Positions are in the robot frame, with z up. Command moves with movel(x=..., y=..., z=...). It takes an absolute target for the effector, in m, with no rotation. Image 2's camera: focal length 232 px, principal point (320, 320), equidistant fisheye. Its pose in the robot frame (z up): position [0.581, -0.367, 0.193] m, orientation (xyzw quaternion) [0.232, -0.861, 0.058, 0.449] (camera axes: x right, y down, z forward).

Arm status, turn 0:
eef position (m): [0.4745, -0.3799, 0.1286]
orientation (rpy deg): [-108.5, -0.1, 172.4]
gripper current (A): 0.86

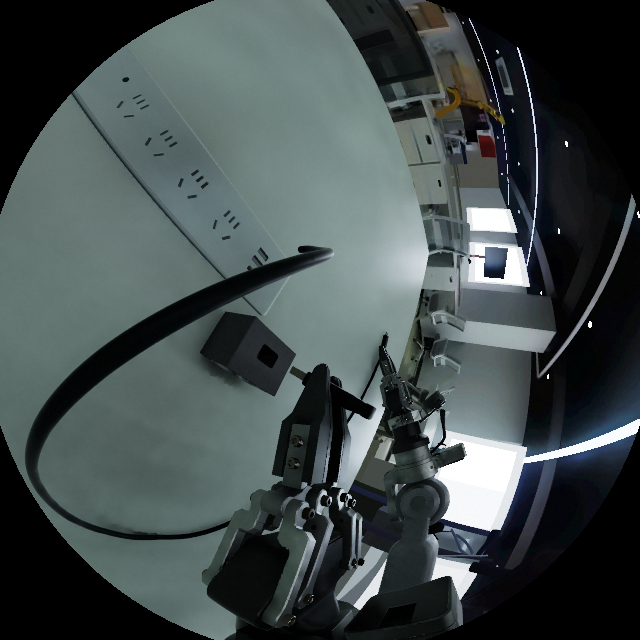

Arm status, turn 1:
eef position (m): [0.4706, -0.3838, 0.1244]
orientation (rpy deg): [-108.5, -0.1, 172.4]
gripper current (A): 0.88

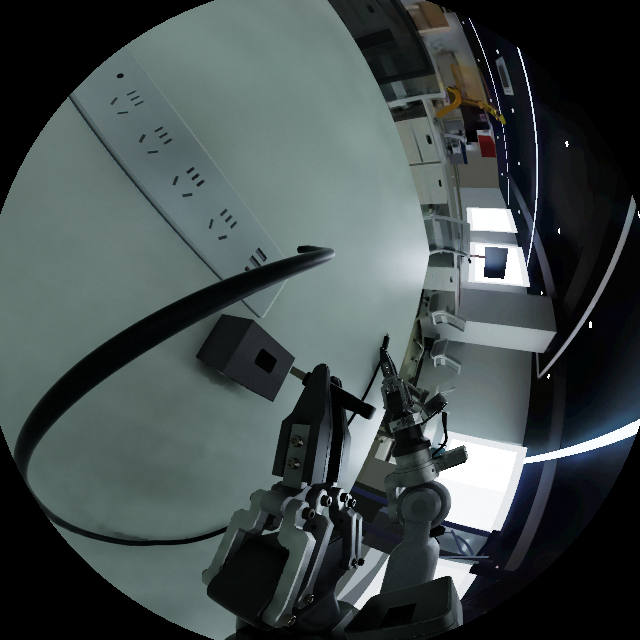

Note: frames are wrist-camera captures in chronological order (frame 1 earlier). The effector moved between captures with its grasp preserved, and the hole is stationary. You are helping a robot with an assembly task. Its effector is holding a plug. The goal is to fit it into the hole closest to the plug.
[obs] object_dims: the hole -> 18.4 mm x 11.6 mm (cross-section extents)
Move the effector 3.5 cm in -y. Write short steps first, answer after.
Now at [0.4706, -0.3838, 0.1244]
Move by [0.0000, -0.0350, 0.0000]
x: 0.4706 + 0.0000 = 0.4706
y: -0.3838 - 0.0350 = -0.4188
z: 0.1244 + 0.0000 = 0.1244
Answer: movel(x=0.4706, y=-0.4188, z=0.1244)
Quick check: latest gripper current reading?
0.88 A
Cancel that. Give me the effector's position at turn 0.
[0.4745, -0.3799, 0.1286]
